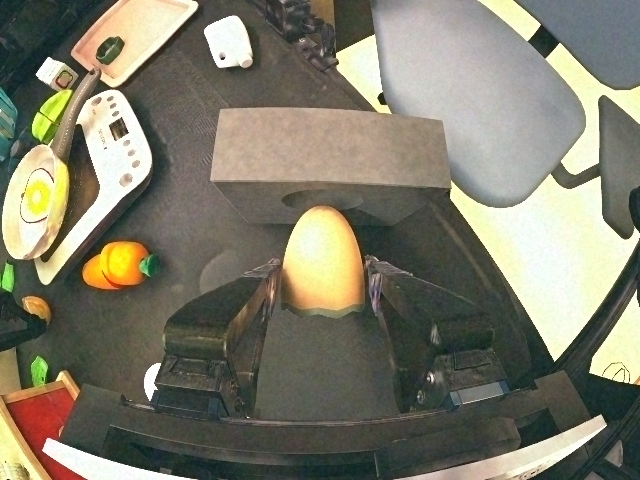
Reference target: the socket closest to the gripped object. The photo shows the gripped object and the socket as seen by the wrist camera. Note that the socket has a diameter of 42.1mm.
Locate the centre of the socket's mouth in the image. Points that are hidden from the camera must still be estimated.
(322, 201)
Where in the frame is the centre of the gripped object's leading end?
(322, 205)
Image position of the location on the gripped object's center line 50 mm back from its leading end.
(322, 304)
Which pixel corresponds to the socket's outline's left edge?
(281, 201)
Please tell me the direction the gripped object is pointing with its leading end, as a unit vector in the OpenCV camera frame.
[0.00, -1.00, -0.03]
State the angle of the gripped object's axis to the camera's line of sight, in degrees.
85°
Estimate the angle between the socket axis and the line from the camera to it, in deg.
75°
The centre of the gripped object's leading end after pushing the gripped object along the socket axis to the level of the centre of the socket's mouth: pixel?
(322, 199)
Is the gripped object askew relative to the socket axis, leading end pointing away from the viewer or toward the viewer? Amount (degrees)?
Toward, 10°
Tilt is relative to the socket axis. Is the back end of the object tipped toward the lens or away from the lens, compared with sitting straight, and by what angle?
Away from the lens, 10°
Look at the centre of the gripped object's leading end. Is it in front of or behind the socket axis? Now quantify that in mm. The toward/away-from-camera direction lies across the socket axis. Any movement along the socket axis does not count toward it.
In front, 5 mm
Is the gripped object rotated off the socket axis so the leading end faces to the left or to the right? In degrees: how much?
Left, 1°
